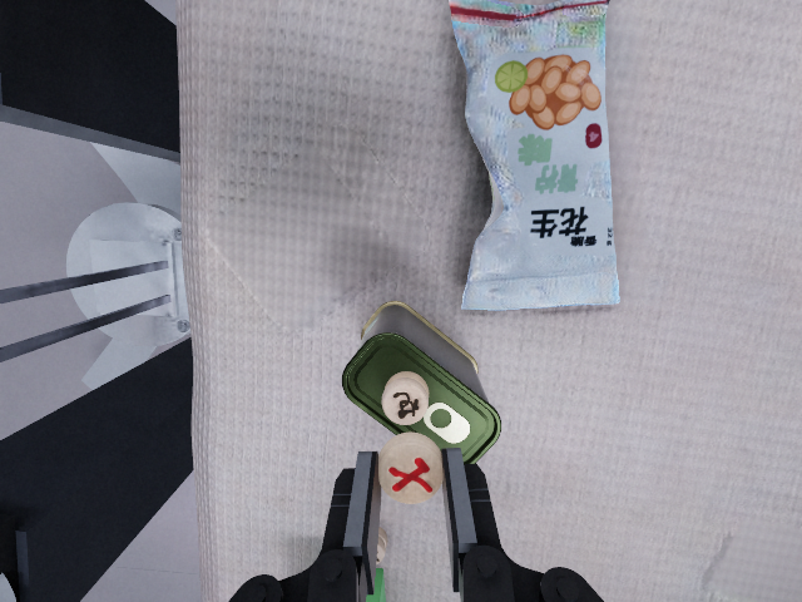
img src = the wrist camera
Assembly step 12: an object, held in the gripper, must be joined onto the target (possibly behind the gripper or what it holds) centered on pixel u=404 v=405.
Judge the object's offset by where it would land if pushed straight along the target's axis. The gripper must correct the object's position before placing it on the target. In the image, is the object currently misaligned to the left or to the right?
To the right
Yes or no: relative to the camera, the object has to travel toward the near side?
No
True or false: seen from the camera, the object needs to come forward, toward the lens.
False
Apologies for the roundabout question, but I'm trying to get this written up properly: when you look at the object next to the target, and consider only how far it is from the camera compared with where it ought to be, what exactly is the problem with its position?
It's too close to the camera
